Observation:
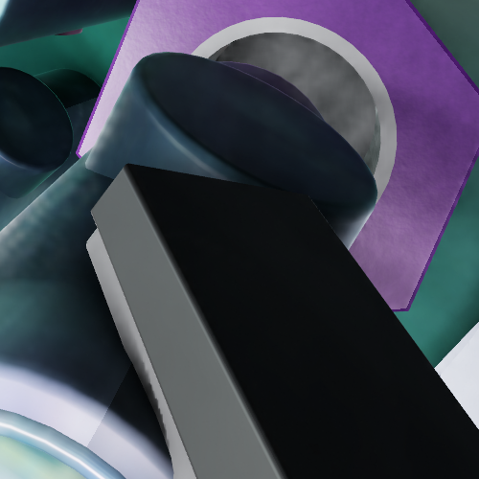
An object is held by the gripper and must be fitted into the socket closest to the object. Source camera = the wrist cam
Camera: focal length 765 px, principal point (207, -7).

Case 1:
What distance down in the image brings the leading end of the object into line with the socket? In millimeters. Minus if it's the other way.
-4.1

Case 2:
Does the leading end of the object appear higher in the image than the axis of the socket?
No

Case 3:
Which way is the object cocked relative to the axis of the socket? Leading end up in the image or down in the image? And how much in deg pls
Up, 7.1°

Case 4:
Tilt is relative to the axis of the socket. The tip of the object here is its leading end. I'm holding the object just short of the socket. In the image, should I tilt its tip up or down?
Down

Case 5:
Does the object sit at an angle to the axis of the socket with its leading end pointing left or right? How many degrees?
Right, 2.5°

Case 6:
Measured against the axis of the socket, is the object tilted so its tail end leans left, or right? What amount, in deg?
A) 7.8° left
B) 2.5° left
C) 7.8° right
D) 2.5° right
B

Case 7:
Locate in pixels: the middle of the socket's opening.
(276, 134)

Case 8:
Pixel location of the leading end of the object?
(231, 163)

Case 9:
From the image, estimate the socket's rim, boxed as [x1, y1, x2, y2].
[176, 32, 380, 236]

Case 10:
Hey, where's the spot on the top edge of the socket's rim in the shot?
(276, 32)

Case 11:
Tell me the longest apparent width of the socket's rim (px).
208 px

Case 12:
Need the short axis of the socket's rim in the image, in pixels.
200 px

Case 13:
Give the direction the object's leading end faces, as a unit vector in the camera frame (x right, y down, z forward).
[0.22, -0.14, 0.97]

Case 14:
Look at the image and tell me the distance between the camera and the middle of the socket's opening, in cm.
18.6 cm

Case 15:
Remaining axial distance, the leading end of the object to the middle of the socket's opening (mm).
Can't tell exactly when looking along the axis: probably 10 to 29 mm. A side view would help.

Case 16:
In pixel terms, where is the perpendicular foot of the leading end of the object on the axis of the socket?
(270, 146)

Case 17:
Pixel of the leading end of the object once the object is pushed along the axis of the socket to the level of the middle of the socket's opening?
(239, 150)

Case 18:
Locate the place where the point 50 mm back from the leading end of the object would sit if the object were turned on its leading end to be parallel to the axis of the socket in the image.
(185, 237)
